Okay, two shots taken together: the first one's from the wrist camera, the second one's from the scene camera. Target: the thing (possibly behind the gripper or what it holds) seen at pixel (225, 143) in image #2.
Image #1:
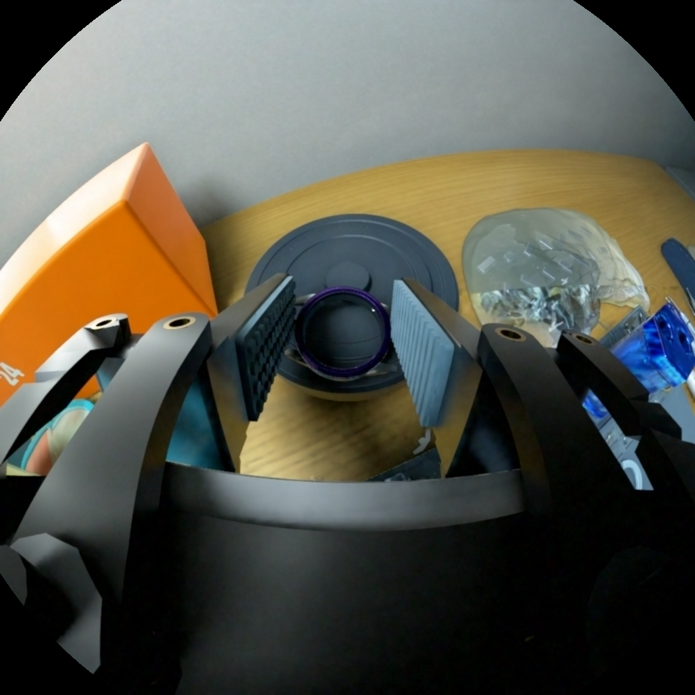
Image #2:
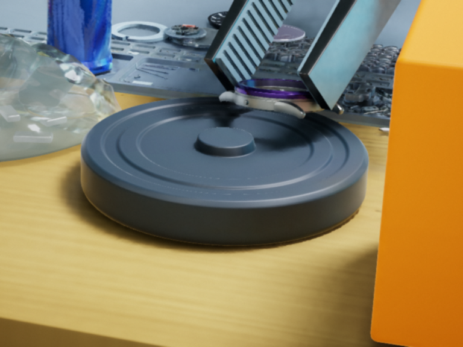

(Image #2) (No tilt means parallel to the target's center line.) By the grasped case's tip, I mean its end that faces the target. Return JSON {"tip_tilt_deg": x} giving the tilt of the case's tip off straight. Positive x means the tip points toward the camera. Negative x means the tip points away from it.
{"tip_tilt_deg": 11}

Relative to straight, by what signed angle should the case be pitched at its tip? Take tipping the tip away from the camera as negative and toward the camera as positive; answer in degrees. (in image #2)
-11°

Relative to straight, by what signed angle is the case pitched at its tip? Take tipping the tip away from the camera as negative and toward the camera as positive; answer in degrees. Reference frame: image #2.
+11°

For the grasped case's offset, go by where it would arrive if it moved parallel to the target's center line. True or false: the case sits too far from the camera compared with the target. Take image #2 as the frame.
True

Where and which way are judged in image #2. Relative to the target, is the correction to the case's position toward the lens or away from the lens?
Toward the lens

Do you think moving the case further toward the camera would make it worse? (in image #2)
No

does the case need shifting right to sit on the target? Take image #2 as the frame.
no
